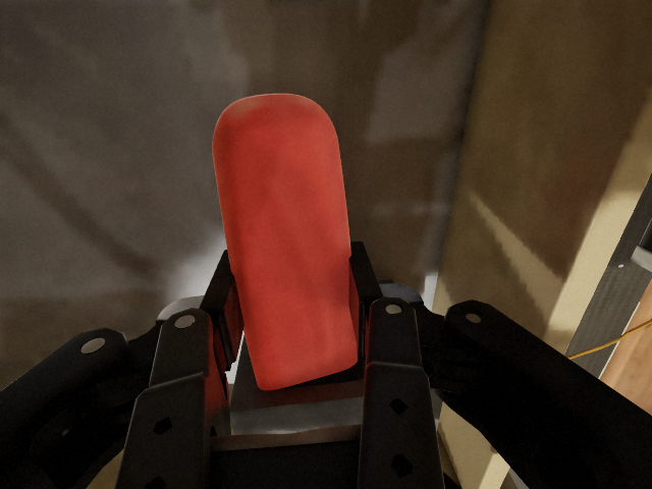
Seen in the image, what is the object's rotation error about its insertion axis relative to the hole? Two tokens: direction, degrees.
anticlockwise 11.3
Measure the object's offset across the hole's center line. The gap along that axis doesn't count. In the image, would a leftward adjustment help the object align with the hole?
No
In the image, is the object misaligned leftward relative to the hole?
Yes
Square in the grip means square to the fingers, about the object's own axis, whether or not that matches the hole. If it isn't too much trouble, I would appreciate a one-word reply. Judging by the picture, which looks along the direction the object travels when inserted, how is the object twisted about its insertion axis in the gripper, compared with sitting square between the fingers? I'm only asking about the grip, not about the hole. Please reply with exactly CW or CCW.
CCW
